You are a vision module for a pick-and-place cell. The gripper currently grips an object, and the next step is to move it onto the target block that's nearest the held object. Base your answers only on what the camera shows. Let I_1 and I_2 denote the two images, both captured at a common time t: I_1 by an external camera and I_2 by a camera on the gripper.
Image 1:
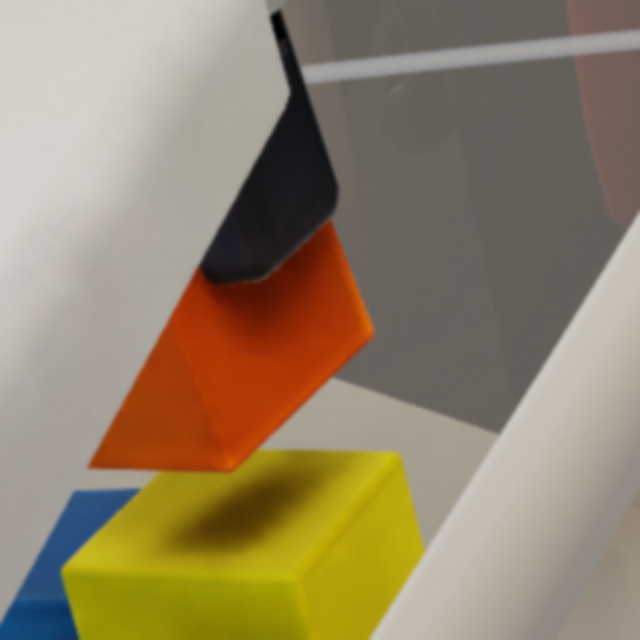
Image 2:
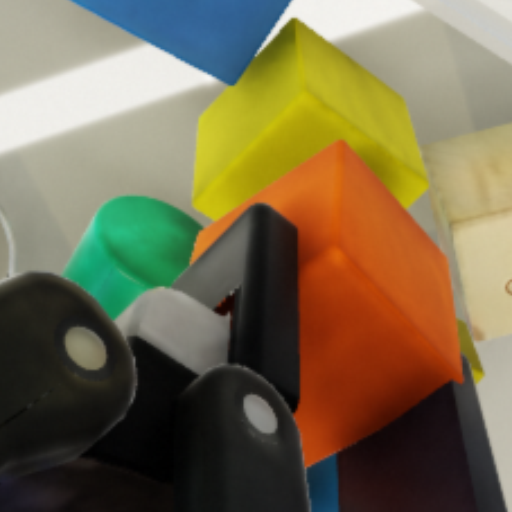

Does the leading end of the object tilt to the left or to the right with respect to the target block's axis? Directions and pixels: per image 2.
right

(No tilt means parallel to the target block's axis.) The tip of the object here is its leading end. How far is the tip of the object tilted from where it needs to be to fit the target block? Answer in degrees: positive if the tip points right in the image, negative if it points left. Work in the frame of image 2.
+8°

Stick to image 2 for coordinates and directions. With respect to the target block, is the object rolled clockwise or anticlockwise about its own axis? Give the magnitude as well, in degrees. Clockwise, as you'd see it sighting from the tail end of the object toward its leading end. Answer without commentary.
clockwise, 10°

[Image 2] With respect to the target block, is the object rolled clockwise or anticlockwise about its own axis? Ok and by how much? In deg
clockwise, 10°

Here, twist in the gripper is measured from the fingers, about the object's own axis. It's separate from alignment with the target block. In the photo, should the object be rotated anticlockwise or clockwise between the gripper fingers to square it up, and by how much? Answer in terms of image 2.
It should be rotated 9° anticlockwise between the fingers.

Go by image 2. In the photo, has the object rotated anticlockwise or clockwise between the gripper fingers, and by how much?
It has rotated 9° clockwise between the fingers.

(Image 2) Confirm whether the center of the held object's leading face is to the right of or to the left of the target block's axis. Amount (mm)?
right, 0.3 mm
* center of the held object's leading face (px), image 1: (212,401)
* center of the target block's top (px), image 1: (233,504)
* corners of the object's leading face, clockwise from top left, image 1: (39,471), (192,333), (382,333), (233,477)
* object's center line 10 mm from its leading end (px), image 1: (182,326)
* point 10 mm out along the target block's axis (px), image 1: (215,426)
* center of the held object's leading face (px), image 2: (322,244)
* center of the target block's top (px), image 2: (313,198)
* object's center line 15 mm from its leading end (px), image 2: (320,307)
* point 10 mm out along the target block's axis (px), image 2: (319,233)
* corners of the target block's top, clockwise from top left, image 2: (303,90), (435,187), (321,294), (190,209)
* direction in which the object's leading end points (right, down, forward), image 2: [0.07, -0.44, 0.89]
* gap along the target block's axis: 13.0 mm
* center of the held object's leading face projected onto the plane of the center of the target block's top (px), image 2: (314,197)
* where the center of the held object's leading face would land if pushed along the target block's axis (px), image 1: (235,504)

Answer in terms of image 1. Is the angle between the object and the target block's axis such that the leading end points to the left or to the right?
right

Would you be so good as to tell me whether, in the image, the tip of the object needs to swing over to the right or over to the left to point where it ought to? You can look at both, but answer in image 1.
It needs to swing 7° over to the left.
